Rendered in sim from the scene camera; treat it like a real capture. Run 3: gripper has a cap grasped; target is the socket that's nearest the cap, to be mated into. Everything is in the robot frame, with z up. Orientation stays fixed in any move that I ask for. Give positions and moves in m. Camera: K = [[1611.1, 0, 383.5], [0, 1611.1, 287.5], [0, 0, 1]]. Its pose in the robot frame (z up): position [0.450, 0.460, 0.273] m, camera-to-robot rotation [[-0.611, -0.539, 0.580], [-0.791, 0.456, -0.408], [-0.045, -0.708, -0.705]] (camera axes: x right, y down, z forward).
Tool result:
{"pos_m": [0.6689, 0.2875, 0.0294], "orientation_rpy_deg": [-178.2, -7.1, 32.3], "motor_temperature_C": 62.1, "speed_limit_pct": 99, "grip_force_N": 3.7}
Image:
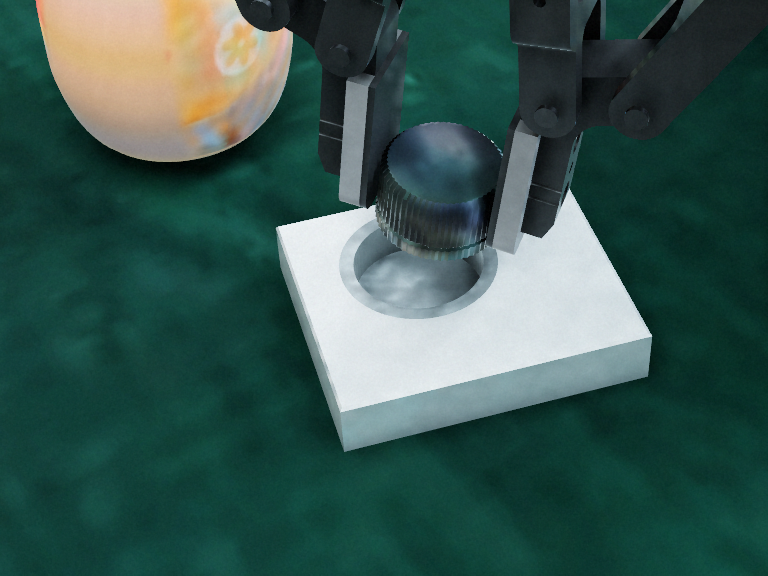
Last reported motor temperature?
62.1 C
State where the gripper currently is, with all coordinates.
[0.6689, 0.2875, 0.0294]
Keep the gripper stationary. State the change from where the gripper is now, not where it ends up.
[0.0000, 0.0000, 0.0000]
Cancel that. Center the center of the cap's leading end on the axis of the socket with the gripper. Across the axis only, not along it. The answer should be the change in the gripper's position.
[-0.0014, 0.0076, 0.0000]
